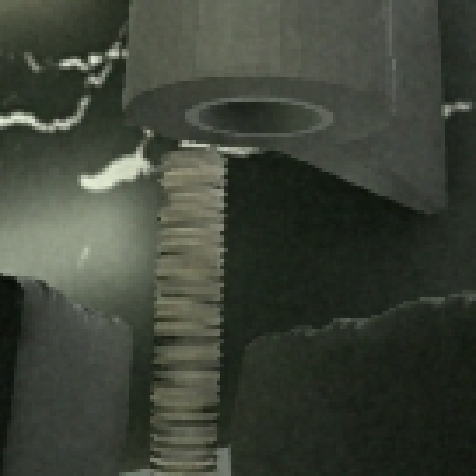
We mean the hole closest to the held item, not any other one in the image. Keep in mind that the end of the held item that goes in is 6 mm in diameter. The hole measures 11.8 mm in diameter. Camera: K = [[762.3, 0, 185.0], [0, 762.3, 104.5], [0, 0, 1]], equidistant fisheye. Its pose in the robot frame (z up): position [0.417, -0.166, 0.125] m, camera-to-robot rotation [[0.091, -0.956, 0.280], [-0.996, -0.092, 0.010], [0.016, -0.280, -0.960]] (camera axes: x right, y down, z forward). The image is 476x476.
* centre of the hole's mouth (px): [259, 118]
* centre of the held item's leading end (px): [193, 152]
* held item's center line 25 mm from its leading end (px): [184, 435]
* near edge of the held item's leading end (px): [192, 144]
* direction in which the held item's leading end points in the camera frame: [0.03, -0.95, 0.31]
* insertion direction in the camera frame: [0.05, -0.96, 0.28]
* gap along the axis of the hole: 4.1 mm
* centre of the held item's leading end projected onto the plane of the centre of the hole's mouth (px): [195, 109]
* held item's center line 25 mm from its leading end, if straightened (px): [179, 434]
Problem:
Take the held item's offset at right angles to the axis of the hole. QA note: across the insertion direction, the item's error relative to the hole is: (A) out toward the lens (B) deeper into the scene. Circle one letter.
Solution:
A
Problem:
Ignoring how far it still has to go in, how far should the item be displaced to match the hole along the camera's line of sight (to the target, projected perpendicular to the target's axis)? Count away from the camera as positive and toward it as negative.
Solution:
+2.4 mm
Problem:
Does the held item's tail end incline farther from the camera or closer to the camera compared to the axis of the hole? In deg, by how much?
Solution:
closer, 2 deg
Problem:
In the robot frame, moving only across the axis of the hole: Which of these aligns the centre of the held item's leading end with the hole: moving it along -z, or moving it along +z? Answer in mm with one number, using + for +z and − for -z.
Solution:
-2.1
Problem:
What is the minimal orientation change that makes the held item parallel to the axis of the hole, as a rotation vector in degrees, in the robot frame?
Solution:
[0, -2, -1]
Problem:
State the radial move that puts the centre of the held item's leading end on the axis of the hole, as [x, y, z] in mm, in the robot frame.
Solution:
[0.3, -6.1, -2.1]
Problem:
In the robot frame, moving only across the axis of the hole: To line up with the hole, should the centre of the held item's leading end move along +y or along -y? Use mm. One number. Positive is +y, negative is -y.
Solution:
-6.1
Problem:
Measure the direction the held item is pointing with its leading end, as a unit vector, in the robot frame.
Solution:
[1.00, 0.06, -0.03]
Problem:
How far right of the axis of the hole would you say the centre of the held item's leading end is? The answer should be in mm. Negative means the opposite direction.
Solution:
-5.9
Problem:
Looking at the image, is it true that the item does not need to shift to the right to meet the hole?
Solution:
No
